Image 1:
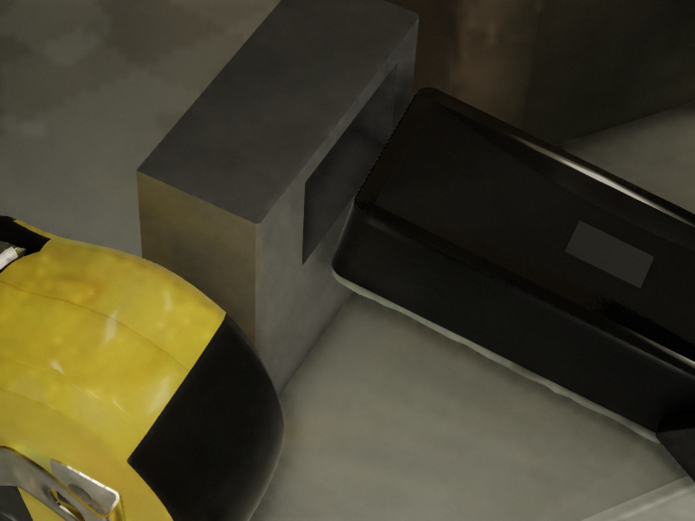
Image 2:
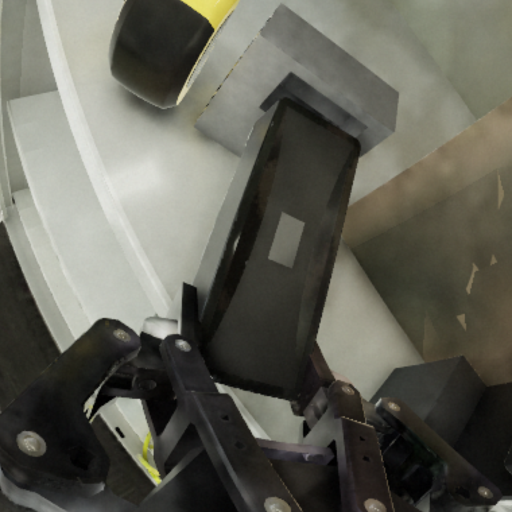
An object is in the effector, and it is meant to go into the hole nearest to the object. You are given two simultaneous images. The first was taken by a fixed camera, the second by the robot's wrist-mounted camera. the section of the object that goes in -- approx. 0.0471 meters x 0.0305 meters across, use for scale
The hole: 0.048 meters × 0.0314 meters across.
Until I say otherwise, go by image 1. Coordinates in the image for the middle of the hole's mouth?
(350, 163)

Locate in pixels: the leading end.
(372, 178)

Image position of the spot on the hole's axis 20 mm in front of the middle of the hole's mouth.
(420, 194)

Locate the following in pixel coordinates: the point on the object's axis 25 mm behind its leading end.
(461, 222)

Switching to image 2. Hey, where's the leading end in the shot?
(307, 130)

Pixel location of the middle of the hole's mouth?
(312, 117)

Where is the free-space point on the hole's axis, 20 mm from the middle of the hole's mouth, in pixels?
(302, 145)

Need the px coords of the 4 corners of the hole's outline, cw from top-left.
(290, 70), (368, 127), (331, 156), (258, 107)

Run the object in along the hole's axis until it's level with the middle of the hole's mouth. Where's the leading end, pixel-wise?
(310, 122)

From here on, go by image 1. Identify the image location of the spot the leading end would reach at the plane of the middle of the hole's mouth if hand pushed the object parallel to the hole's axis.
(351, 169)

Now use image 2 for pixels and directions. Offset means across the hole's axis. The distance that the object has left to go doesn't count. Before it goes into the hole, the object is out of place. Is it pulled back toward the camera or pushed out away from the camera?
Pushed out

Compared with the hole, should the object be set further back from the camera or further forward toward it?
Further forward

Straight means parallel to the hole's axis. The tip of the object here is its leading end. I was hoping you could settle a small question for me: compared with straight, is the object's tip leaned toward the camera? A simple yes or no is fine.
Yes

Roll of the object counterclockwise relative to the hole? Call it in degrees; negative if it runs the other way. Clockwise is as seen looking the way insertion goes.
0

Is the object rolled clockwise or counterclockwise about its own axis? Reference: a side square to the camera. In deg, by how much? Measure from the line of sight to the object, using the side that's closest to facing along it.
21° clockwise

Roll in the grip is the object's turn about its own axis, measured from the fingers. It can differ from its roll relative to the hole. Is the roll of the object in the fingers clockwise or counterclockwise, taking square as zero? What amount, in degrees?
1° clockwise

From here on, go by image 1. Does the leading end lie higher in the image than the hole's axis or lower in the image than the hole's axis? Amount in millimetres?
1.2 mm lower

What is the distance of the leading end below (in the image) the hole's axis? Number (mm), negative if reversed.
1.2
